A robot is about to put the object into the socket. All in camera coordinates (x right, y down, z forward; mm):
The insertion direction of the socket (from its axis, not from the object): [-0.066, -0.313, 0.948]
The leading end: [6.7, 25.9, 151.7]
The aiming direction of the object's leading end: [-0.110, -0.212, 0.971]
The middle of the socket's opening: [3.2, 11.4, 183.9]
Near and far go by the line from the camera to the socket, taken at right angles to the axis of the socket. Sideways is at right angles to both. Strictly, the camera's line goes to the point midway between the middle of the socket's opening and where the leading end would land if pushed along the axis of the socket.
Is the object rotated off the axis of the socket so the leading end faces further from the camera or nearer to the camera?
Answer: Further
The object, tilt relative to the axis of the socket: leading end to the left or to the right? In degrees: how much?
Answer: 4 deg left
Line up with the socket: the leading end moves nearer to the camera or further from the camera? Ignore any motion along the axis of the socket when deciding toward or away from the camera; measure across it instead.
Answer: Nearer
